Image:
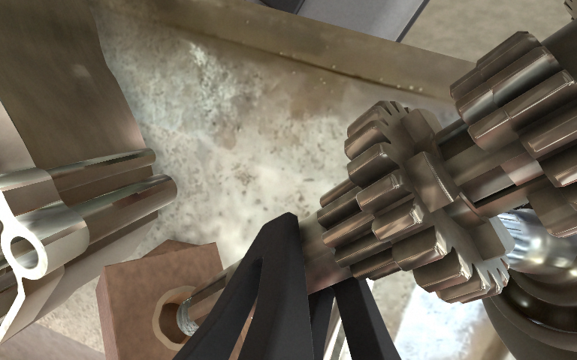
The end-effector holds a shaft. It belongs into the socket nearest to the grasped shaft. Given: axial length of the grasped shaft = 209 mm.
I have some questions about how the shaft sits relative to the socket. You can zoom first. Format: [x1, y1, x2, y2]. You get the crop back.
[140, 240, 260, 360]
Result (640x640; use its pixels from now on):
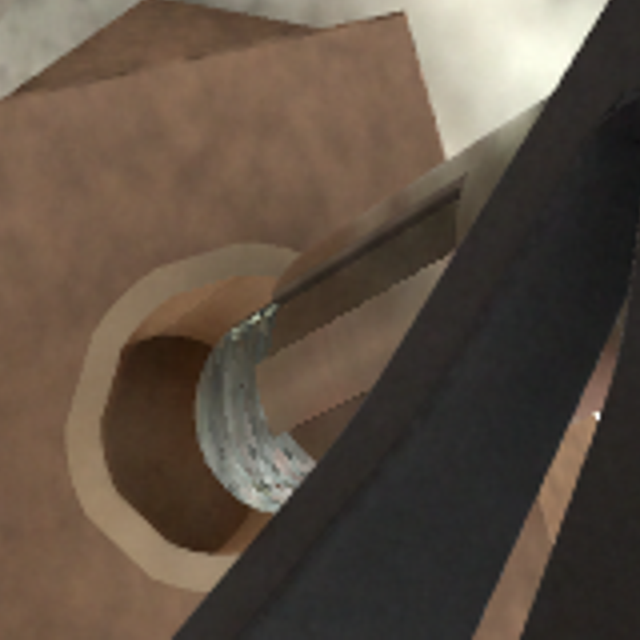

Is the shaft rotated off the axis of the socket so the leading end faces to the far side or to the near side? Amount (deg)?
Near side, 11 deg

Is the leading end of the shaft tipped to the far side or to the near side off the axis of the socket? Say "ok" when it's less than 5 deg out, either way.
Near side

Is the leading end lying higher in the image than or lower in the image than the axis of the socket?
Lower

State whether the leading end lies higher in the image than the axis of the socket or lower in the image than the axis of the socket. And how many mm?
Lower, 1.8 mm

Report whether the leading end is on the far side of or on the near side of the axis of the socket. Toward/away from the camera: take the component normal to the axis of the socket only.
Far side

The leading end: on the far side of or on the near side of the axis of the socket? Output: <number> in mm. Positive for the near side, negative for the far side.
-2.9
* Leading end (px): [284, 409]
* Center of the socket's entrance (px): [238, 409]
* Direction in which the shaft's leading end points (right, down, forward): [-0.63, 0.49, 0.61]
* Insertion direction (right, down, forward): [-0.50, 0.45, 0.74]
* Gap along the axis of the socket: 2.2 mm
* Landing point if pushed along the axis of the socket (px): [277, 413]
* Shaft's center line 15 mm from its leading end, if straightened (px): [338, 382]
